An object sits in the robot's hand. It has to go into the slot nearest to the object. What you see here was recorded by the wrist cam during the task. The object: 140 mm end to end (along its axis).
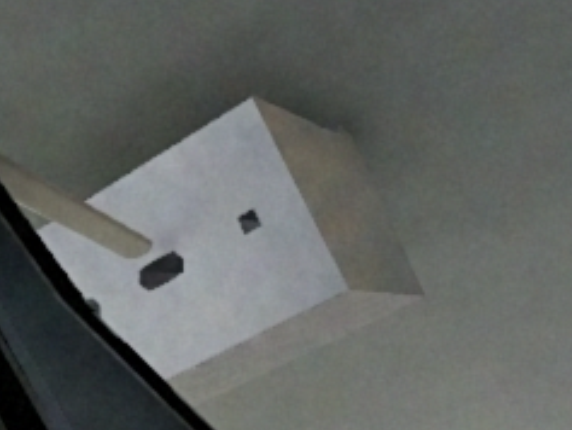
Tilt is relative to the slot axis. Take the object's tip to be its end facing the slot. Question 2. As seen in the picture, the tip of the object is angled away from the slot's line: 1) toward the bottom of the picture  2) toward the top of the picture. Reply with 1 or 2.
1

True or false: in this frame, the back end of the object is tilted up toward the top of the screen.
True

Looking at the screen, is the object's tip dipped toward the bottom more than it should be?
Yes

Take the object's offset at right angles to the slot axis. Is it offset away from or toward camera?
Away

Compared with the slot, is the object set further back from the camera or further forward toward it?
Further back

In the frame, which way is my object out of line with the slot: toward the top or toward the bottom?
top

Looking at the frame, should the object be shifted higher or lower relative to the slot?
Lower

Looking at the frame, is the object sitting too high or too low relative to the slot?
Too high
